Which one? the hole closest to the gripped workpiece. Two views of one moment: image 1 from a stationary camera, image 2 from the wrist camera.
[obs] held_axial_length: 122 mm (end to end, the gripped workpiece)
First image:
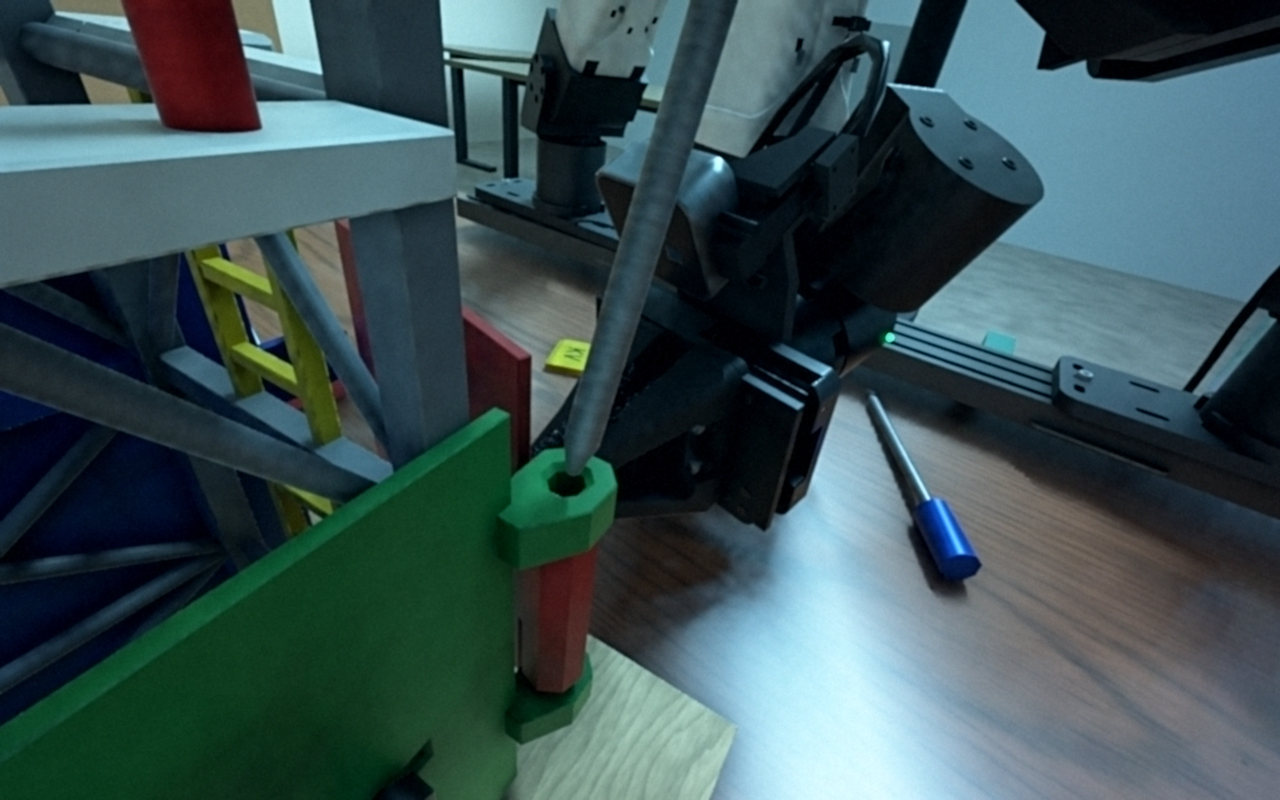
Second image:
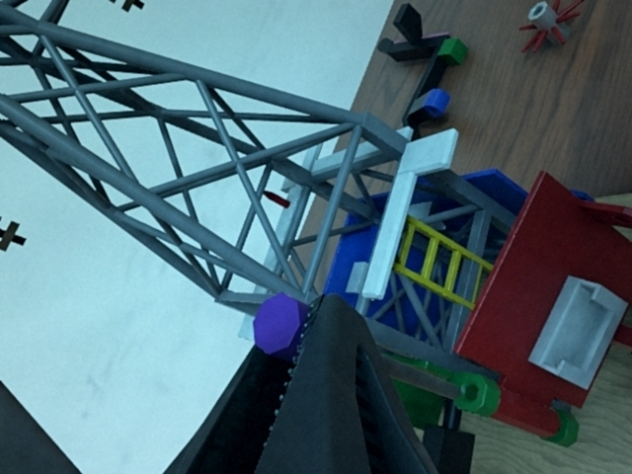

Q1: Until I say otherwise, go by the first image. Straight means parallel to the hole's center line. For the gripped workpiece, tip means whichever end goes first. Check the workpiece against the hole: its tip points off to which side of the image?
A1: Left
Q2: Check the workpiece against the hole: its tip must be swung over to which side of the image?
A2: Right
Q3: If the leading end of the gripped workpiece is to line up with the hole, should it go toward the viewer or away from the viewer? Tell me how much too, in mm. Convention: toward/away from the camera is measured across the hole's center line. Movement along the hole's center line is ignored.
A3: 3 mm away
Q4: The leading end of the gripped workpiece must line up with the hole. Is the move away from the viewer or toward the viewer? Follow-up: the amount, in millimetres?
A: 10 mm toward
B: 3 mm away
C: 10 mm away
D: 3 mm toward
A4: B
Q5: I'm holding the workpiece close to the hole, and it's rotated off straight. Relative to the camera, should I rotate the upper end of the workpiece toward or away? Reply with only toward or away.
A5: toward
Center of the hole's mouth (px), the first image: [567, 478]
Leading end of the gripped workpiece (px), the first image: [572, 473]
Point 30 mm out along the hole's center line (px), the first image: [576, 324]
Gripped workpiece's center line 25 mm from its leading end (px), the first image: [614, 332]
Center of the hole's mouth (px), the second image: [469, 391]
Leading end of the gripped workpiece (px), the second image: [458, 393]
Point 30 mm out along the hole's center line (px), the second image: [421, 372]
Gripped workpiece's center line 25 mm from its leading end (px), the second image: [434, 384]
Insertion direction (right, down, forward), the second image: [0.78, 0.40, 0.47]
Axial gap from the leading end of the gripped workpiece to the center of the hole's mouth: 4 mm
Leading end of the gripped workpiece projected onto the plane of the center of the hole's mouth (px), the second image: [464, 396]
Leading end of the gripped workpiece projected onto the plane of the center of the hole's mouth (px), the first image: [570, 490]
